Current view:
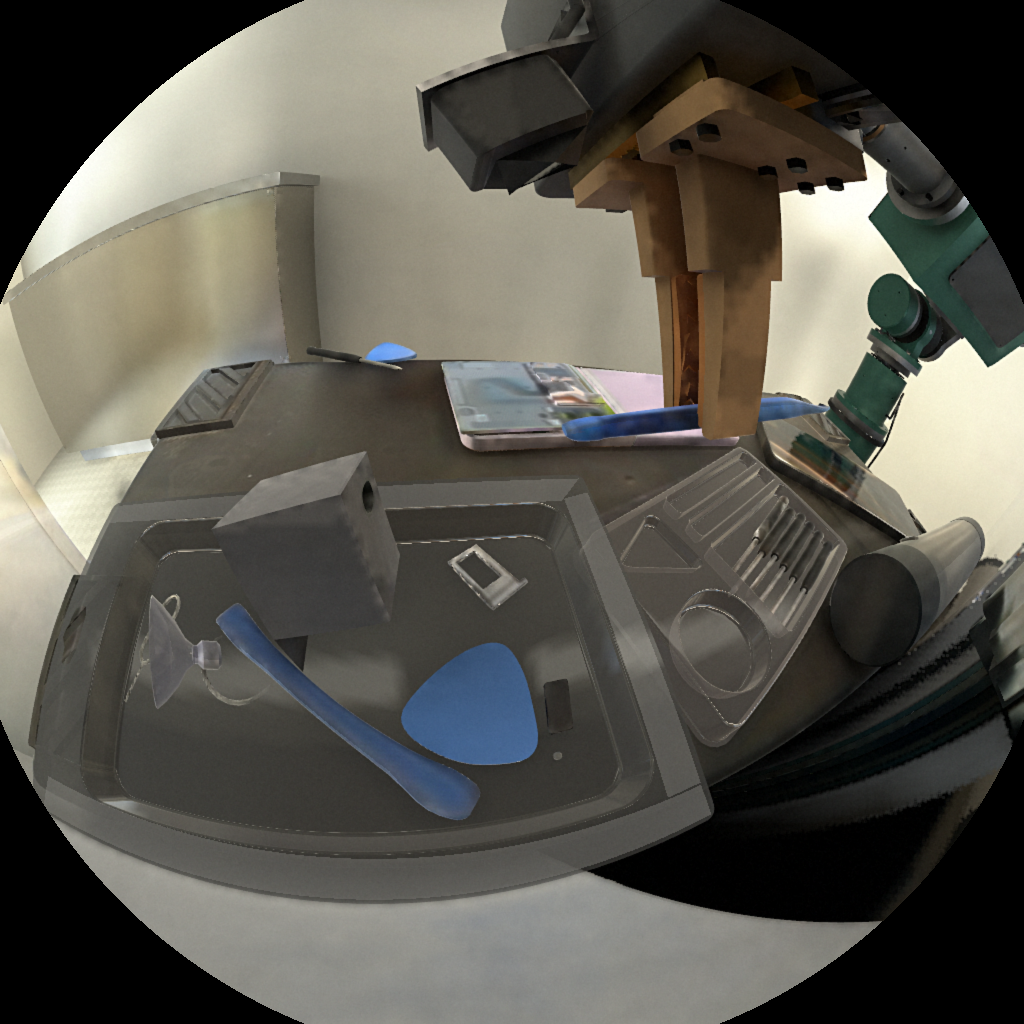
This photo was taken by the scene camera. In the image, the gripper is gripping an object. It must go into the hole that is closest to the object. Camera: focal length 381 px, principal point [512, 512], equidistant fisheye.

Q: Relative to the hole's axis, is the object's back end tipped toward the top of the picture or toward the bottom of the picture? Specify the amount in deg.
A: 1 degree down
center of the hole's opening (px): [368, 496]
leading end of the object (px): [562, 432]
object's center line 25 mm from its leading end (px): [664, 418]
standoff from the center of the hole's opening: 42.6 mm
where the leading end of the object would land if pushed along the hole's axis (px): [364, 474]
